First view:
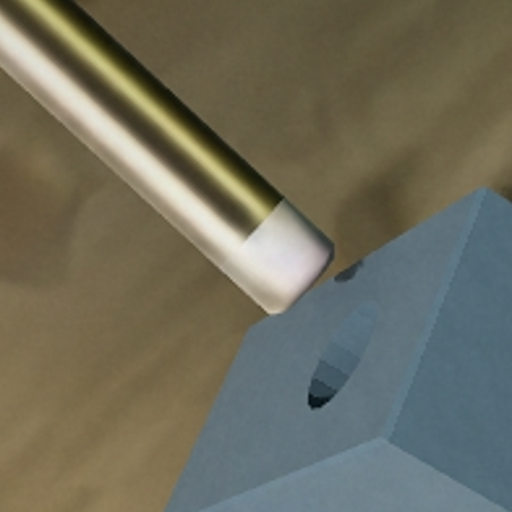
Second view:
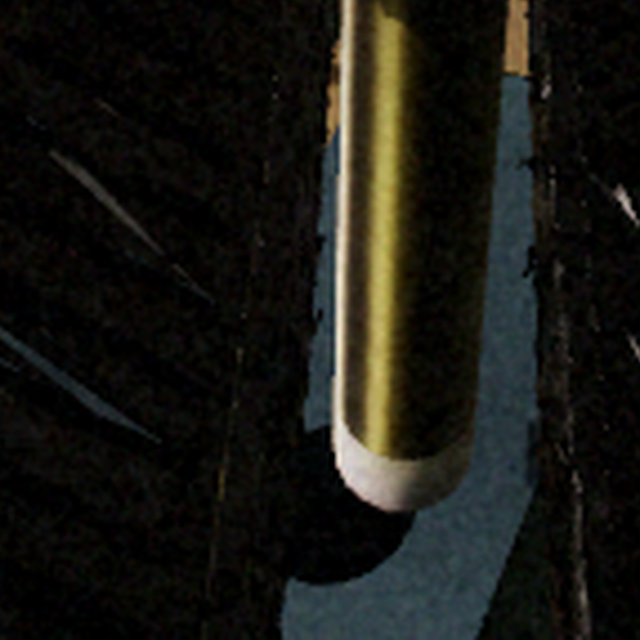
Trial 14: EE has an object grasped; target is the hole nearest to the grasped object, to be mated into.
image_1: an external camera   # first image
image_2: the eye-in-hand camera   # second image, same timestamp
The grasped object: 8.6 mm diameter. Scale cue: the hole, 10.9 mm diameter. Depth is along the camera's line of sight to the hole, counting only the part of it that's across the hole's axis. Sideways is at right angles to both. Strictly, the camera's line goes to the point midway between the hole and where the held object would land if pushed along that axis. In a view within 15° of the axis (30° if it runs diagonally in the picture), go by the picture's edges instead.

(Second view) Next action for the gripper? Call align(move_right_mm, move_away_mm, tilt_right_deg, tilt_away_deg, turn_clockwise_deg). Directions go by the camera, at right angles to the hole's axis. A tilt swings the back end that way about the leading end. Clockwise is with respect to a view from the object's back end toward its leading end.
align(-5.0, 2.1, -12, 8, 0)
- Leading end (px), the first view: (308, 284)
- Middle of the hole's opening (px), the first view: (342, 354)
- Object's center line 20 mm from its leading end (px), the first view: (143, 131)
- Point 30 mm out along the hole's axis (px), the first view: (43, 178)
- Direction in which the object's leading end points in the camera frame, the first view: [0.72, 0.69, 0.10]
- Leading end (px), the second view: (403, 451)
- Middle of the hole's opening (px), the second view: (335, 501)
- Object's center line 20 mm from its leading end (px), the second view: (412, 275)
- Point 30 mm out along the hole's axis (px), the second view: (214, 220)
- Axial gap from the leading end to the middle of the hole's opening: 4.9 mm
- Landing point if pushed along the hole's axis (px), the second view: (420, 493)
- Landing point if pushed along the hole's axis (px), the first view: (353, 310)
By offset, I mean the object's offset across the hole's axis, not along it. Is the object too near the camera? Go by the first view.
No
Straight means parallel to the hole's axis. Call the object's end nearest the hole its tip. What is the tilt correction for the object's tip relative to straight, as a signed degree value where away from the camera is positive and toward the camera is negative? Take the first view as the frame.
+8°
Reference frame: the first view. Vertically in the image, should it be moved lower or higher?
Lower
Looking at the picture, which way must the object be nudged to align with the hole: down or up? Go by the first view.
Down
